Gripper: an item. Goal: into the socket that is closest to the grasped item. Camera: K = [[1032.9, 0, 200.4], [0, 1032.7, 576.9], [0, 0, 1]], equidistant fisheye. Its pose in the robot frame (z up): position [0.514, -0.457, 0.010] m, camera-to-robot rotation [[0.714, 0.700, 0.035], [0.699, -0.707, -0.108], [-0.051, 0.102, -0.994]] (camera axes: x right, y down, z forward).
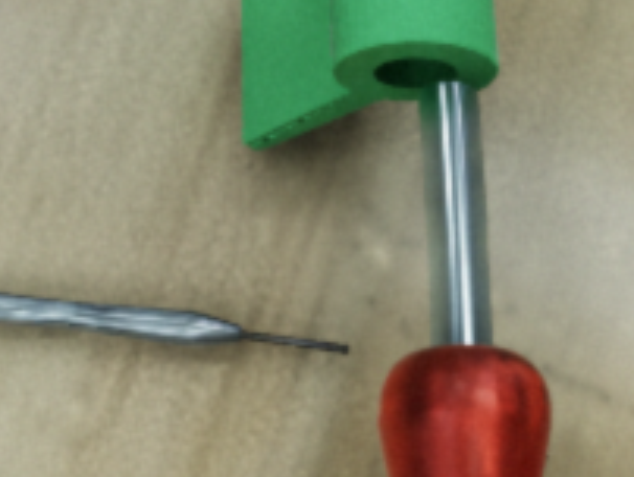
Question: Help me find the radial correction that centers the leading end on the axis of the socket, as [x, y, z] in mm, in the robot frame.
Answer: [-4.7, -4.6, 5.2]
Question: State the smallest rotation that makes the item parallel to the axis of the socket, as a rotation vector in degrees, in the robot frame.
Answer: [5, 5, 0]
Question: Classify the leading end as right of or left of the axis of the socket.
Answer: Right
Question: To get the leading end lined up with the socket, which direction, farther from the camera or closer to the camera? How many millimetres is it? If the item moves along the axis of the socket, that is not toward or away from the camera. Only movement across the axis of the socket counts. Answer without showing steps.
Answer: Closer, 6 mm
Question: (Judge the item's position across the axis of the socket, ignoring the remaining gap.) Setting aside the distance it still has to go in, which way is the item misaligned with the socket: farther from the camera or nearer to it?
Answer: Farther
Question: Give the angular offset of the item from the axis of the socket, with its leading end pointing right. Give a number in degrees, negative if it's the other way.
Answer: -1
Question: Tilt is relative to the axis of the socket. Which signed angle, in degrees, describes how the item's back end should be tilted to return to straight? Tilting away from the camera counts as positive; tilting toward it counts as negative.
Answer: +7°
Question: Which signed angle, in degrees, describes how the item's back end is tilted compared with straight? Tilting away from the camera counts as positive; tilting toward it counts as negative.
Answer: -7°
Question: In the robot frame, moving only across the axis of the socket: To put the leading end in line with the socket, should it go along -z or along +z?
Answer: +z
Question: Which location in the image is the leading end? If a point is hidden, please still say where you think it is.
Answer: (448, 94)
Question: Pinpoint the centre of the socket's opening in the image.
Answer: (415, 73)
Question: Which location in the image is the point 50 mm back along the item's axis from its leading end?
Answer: (463, 364)
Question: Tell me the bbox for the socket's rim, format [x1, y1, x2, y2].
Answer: [373, 57, 457, 88]
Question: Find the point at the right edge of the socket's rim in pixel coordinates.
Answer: (457, 72)
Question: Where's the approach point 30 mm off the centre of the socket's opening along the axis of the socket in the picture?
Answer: (422, 238)
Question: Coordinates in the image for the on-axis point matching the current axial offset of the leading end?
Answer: (415, 81)
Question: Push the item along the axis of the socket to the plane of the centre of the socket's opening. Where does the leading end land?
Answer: (447, 85)
